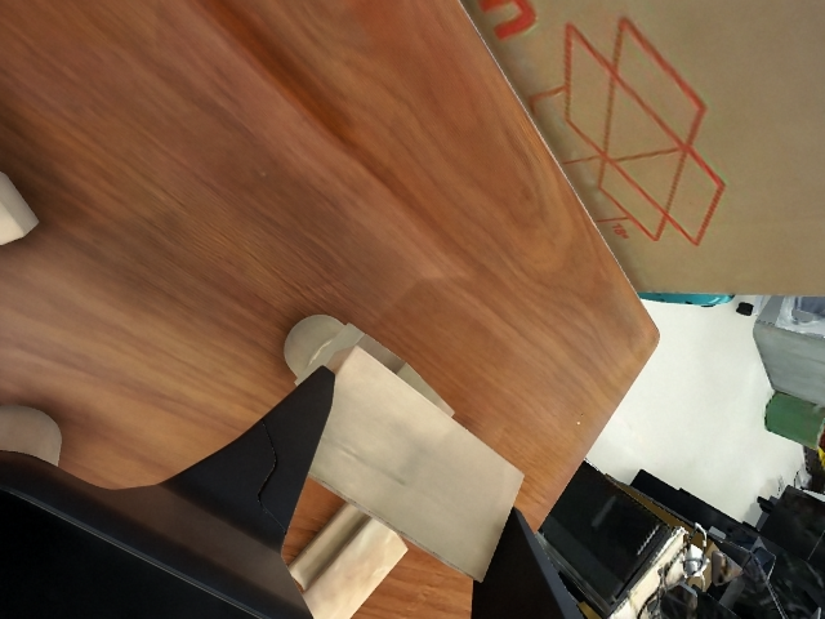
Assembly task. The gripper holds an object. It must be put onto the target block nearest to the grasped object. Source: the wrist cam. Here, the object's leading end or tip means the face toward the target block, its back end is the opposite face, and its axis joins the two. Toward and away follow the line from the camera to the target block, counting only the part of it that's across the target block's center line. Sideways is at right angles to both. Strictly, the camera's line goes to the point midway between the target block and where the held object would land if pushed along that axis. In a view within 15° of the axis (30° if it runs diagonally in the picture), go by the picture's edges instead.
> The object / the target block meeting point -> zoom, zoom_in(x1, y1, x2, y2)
zoom_in(200, 260, 540, 600)
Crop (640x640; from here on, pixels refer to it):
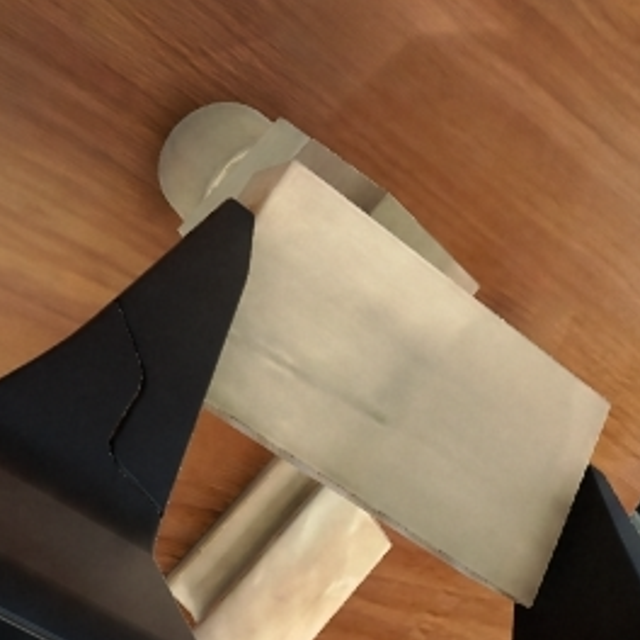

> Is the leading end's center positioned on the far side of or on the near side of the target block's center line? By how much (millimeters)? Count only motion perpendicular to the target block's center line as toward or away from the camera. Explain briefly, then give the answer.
Leading end at (365,378), target block at (379,312)
Gap along the axis ≈ 15.5 mm
Pushed straight on, it lands at (316,325)
Its miss has a component of 36.1 px to the near side
Scale that way ≈ 4.72 px/mm
Offset = 36.1 / 4.72 = 7.6 mm
Answer: 7.6 mm to the near side

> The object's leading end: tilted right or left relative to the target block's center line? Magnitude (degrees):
16° left

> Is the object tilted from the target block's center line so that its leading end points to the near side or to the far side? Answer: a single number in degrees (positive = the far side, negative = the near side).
21
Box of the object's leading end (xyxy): [127, 169, 550, 579]
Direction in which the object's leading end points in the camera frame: [-0.49, 0.18, 0.85]
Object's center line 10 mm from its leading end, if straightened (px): (402,419)
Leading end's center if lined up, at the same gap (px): (431,361)
